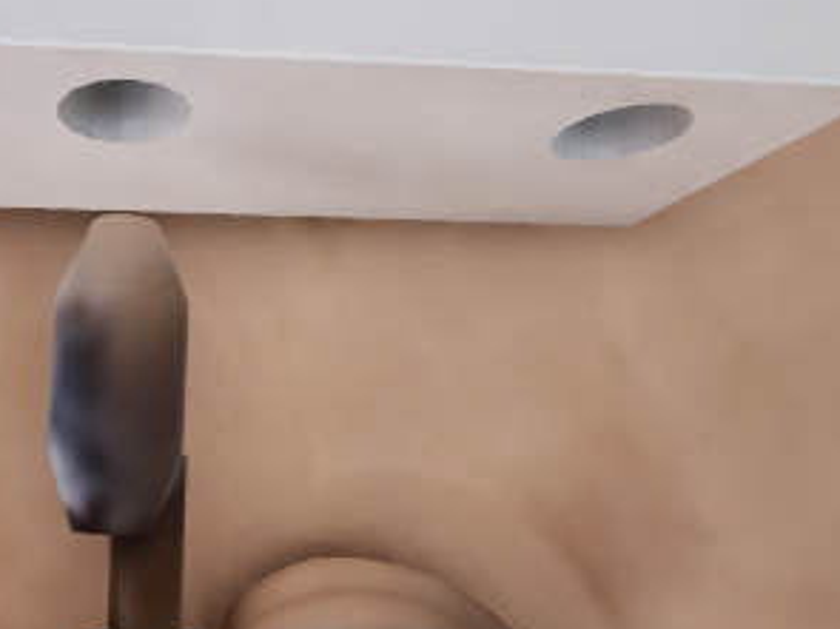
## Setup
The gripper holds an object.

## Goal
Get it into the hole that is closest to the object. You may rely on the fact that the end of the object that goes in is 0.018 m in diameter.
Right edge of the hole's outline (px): [192, 114]
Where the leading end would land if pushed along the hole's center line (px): [125, 100]
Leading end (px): [125, 224]
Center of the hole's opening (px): [124, 113]
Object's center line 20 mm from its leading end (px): [120, 372]
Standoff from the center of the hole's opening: 17.4 mm

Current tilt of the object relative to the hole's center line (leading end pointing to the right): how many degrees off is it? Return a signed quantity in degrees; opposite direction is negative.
1.8

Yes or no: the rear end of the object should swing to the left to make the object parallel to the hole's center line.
No
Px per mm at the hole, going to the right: 7.1

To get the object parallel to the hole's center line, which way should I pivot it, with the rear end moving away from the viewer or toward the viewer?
Toward

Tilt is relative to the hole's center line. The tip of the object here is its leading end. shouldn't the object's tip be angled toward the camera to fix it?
no
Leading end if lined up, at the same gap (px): [124, 233]

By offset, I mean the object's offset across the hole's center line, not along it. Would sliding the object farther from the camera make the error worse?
No

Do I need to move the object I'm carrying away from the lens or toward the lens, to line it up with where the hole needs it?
I need to move it away from the lens.
